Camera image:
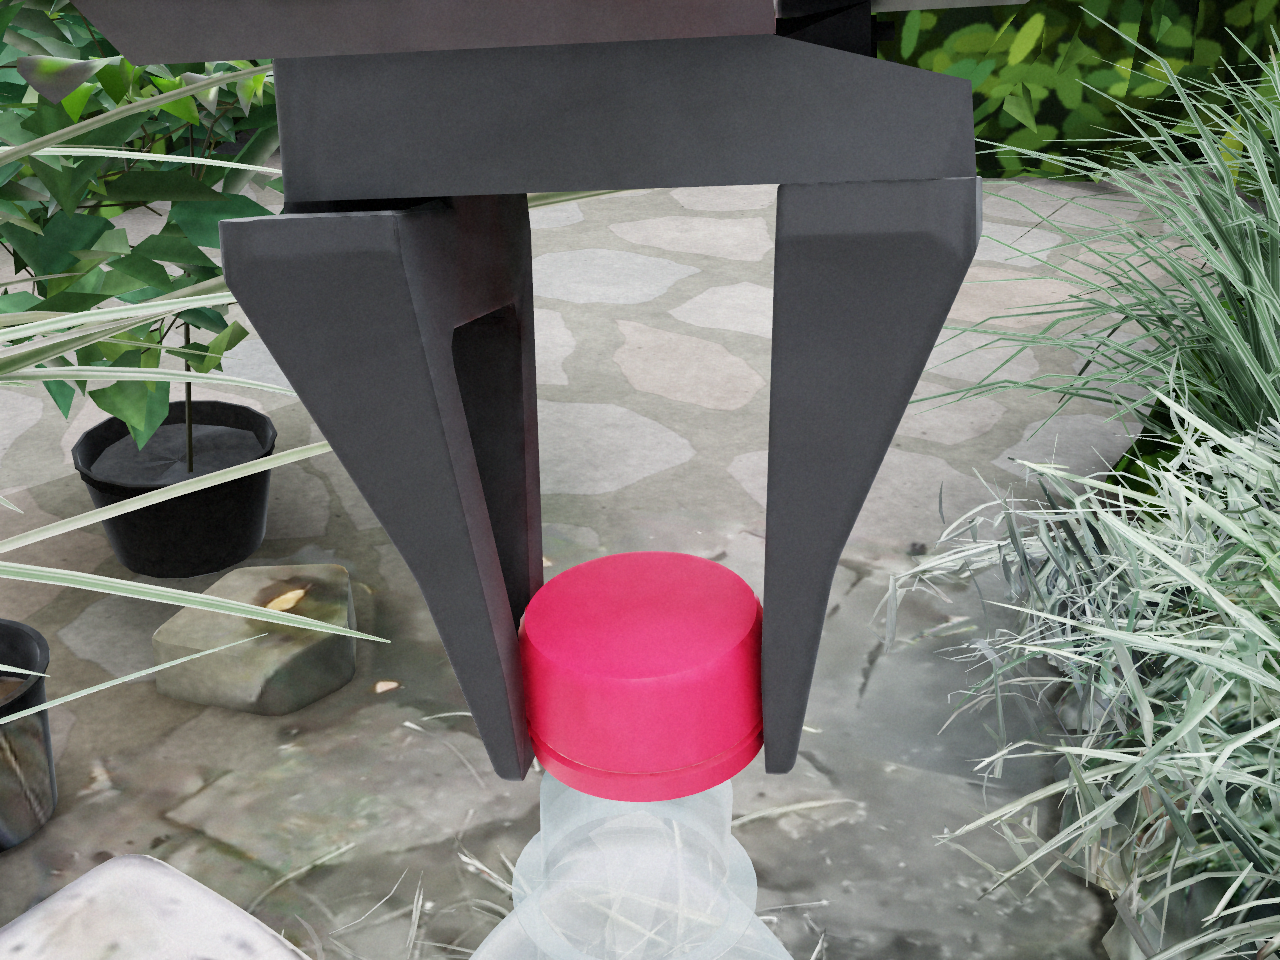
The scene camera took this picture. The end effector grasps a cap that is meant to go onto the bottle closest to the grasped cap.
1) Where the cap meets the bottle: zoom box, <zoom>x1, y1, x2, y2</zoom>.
<zoom>460, 490, 900, 930</zoom>
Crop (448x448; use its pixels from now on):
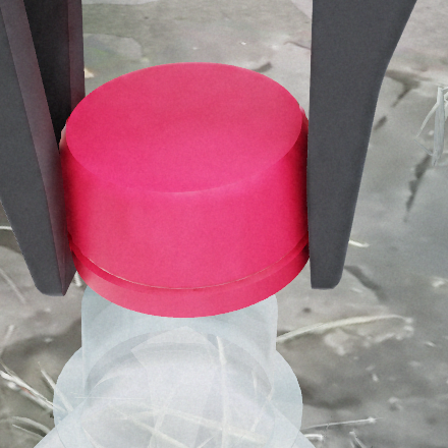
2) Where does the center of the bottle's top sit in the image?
(179, 304)
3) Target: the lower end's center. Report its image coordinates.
(192, 236)
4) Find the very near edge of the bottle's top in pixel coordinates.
(178, 374)
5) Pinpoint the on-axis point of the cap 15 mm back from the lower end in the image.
(185, 140)
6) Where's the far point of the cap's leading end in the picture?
(193, 166)
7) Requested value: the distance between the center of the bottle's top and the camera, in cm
18.9 cm
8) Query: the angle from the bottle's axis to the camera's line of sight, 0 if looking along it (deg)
50°
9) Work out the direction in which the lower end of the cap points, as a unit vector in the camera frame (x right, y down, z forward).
[0.07, 0.88, 0.47]
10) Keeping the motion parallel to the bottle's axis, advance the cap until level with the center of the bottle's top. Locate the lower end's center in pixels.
(191, 267)
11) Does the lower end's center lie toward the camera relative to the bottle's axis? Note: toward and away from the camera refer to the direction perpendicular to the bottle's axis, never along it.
No
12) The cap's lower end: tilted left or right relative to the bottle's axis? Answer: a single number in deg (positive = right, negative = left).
5
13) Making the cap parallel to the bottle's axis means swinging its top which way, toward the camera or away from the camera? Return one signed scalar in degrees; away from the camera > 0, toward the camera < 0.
0
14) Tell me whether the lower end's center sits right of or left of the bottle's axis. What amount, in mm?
Right, 1 mm
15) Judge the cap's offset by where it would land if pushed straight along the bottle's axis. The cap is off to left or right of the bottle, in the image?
Right
